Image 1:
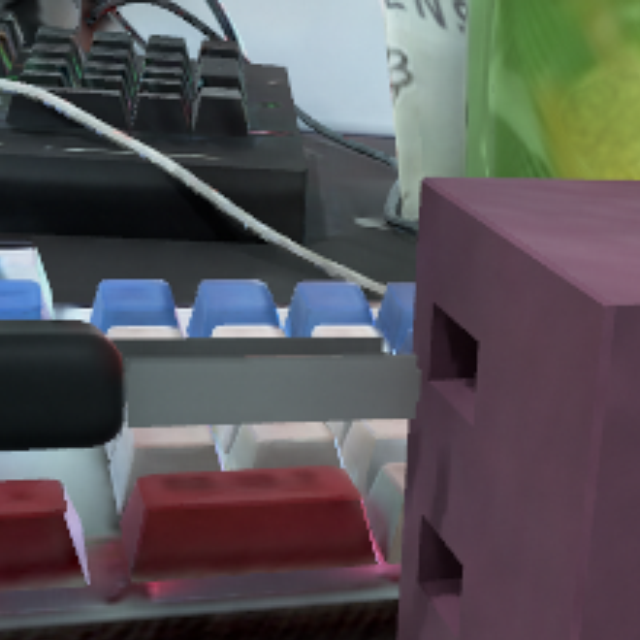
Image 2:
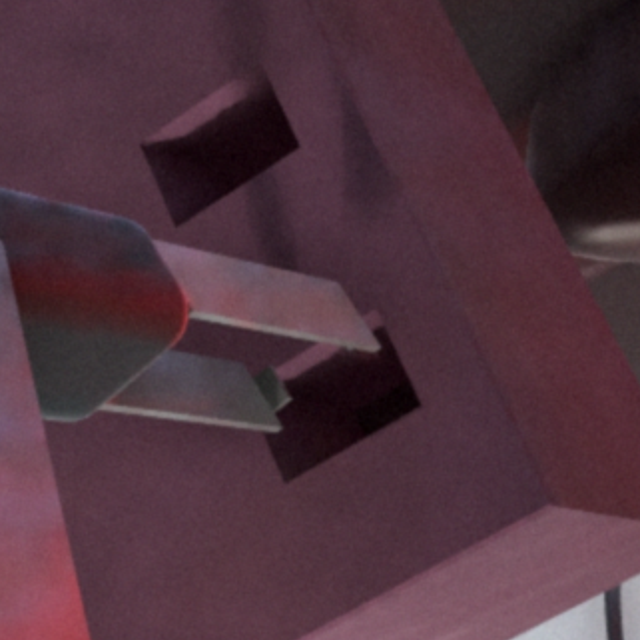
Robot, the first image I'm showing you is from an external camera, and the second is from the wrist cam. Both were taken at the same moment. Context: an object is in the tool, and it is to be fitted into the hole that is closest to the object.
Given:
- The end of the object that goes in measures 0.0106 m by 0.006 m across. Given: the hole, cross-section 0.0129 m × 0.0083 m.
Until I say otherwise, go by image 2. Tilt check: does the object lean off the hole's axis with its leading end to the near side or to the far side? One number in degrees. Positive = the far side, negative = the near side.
1
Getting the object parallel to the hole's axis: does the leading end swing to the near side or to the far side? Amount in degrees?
Near side, 1°
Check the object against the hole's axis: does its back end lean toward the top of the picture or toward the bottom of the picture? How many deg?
Down, 2°
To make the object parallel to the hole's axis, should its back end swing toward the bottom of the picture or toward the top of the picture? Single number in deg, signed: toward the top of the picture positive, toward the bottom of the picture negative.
2
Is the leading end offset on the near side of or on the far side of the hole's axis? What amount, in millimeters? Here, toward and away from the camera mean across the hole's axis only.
0 mm
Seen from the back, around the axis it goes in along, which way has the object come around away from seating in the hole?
Counterclockwise
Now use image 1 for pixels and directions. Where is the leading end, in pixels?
x=403, y=376
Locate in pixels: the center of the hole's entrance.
x=452, y=362
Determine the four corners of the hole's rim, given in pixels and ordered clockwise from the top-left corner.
x=433, y=301, x=479, y=341, x=473, y=426, x=428, y=381
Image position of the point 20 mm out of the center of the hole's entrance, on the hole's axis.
x=244, y=371
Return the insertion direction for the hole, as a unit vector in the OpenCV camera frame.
[0.90, -0.09, 0.43]
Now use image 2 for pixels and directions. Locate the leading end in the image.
x=310, y=358
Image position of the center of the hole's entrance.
x=330, y=396
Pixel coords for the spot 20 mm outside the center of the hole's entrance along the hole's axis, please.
x=190, y=366
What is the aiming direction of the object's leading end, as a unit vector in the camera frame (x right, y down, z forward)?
[0.63, 0.20, 0.75]
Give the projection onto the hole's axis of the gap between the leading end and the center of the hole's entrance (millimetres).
4 mm
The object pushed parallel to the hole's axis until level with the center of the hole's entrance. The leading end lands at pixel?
x=339, y=364
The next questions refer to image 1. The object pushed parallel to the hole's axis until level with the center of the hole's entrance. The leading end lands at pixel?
x=445, y=374
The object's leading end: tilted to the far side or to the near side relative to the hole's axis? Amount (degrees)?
Far side, 1°
